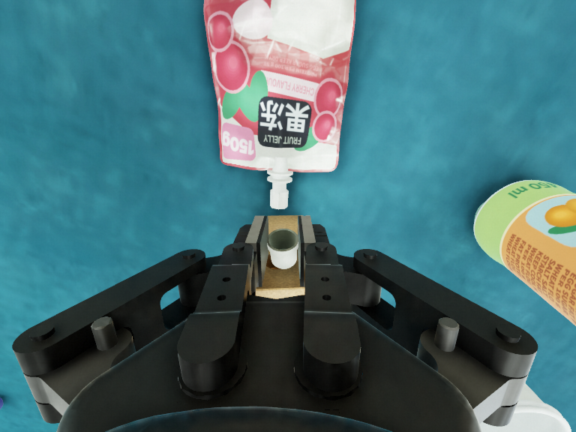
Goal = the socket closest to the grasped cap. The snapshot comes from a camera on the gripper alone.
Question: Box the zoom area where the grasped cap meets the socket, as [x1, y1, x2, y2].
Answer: [240, 200, 340, 300]
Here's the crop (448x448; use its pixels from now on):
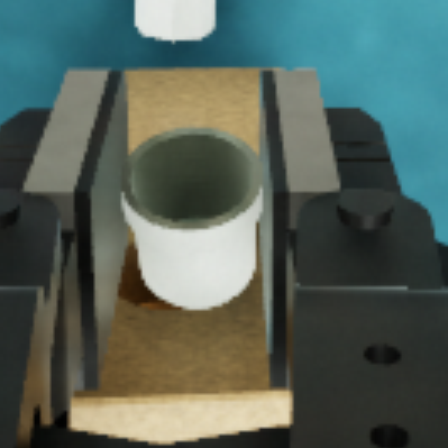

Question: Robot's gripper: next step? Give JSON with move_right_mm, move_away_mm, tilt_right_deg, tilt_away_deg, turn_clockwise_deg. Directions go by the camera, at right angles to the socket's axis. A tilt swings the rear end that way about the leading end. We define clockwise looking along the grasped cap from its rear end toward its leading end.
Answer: {"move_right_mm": -3.8, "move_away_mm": 2.6, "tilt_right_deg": 4, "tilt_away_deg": 17, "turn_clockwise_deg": 0}
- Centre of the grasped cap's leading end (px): (198, 271)
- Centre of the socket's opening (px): (168, 272)
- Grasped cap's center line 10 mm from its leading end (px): (195, 216)
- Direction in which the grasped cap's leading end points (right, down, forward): [0.04, 0.75, 0.65]
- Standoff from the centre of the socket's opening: 1.9 mm
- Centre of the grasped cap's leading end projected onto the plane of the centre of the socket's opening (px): (198, 284)
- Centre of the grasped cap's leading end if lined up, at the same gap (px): (169, 259)
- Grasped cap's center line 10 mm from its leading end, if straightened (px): (200, 201)
